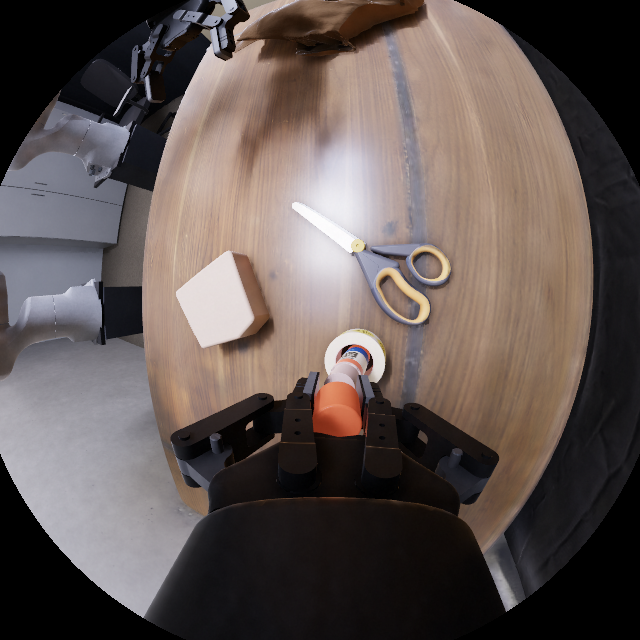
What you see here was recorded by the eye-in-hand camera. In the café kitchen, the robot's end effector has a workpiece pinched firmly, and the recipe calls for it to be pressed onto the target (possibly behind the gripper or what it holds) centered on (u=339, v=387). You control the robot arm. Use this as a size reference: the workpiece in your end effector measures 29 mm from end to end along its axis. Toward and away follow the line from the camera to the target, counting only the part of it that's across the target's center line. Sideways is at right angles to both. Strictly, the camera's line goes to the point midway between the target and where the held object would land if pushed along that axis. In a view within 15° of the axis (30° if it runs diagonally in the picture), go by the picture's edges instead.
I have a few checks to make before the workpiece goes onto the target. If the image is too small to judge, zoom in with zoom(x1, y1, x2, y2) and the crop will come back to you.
zoom(290, 350, 400, 460)
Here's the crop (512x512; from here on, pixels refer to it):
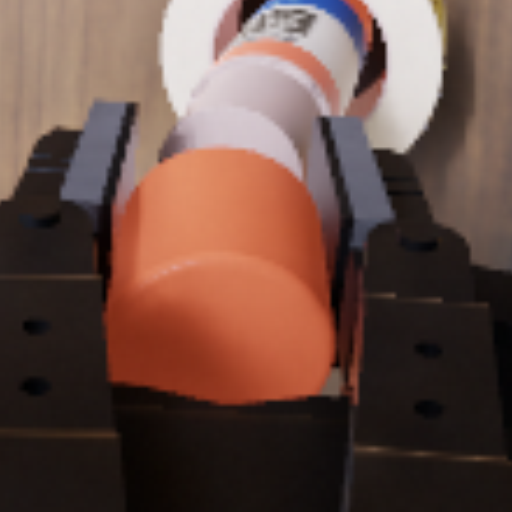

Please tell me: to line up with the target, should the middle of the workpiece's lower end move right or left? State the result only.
Left

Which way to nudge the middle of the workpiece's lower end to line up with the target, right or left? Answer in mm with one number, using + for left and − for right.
3

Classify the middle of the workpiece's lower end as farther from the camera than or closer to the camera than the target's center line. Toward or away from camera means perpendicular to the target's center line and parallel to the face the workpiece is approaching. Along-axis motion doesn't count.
Closer

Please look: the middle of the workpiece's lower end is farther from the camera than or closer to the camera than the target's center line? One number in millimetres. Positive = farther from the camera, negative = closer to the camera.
-5

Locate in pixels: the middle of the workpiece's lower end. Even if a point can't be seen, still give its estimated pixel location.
(220, 235)

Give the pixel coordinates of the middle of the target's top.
(229, 176)

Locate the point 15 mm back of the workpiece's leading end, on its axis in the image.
(219, 293)

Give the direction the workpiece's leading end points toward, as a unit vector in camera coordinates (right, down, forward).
[0.08, -0.17, 0.98]

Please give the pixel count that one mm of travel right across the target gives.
6.2

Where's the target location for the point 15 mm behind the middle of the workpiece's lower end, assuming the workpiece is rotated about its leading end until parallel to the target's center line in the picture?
(192, 284)

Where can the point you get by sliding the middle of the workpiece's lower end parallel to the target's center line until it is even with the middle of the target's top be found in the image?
(260, 163)
